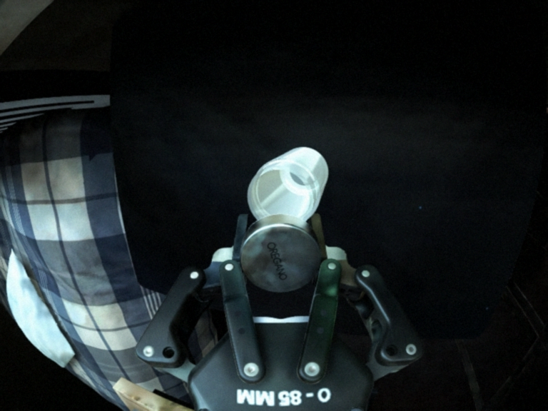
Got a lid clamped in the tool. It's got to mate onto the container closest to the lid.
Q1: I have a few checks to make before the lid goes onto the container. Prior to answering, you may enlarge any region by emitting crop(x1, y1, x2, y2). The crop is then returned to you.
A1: crop(120, 80, 380, 340)
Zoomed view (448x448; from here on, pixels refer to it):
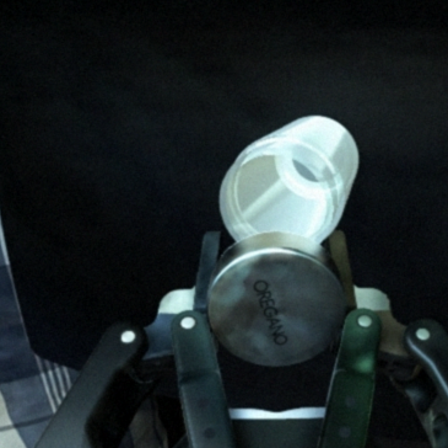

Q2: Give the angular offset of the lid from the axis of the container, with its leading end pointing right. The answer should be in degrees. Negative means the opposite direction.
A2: -15

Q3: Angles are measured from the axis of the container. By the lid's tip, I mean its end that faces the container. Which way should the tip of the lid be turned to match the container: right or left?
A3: Right

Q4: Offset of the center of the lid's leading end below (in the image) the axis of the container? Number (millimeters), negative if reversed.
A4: 27

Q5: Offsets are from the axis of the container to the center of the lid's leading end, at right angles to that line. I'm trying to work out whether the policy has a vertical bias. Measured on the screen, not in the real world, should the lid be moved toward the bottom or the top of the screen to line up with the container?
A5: Top

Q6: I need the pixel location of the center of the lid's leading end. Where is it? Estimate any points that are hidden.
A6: (275, 290)

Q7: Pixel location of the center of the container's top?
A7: (274, 206)

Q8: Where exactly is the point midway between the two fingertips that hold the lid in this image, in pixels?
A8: (273, 245)

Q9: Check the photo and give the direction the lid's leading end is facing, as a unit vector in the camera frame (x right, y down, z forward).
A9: [0.00, -0.37, 0.93]

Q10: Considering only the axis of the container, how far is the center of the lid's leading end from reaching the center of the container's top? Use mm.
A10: 6 mm

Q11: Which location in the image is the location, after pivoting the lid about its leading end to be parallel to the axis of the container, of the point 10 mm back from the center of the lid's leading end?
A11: (267, 305)
